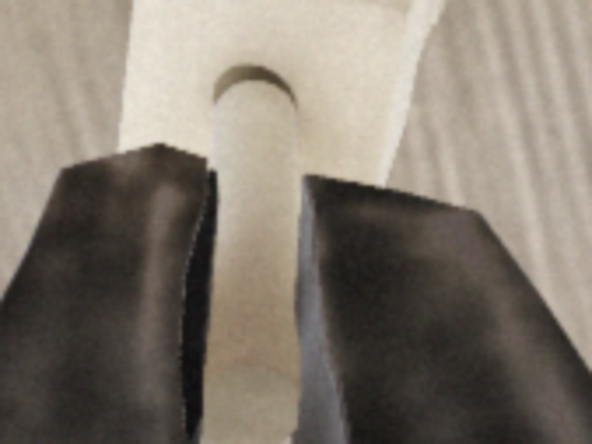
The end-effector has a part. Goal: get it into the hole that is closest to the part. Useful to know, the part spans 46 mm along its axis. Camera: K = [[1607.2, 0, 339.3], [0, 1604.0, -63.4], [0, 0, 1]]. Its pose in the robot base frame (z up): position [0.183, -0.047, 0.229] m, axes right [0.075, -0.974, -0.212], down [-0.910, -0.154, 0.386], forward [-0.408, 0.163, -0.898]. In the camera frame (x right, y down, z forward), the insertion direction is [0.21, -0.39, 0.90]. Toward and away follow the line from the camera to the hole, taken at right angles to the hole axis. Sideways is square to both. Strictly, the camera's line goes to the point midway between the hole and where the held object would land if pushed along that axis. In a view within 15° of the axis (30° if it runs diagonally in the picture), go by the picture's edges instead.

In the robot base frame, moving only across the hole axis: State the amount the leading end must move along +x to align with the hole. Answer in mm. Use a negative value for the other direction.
-0.3
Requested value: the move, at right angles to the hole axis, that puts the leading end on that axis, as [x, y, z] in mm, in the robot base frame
[-0.3, 0.7, 0.0]
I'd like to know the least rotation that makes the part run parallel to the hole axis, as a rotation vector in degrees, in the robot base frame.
[-14, -1, 0]
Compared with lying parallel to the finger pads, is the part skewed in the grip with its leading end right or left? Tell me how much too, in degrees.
0 degrees
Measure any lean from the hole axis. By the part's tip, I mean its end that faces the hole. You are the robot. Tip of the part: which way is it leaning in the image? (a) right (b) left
b
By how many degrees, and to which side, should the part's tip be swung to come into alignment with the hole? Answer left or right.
13 degrees, right
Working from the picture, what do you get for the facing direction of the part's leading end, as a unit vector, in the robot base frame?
[-0.01, 0.25, -0.97]
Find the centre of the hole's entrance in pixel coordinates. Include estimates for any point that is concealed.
[254, 104]
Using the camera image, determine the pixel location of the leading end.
[254, 114]
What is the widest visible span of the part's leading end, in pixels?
82 px
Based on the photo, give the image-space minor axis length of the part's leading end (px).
71 px
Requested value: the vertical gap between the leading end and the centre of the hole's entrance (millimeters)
2.6 mm
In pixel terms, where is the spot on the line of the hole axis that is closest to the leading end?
[248, 116]
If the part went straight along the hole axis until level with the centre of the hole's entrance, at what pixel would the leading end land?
[260, 103]
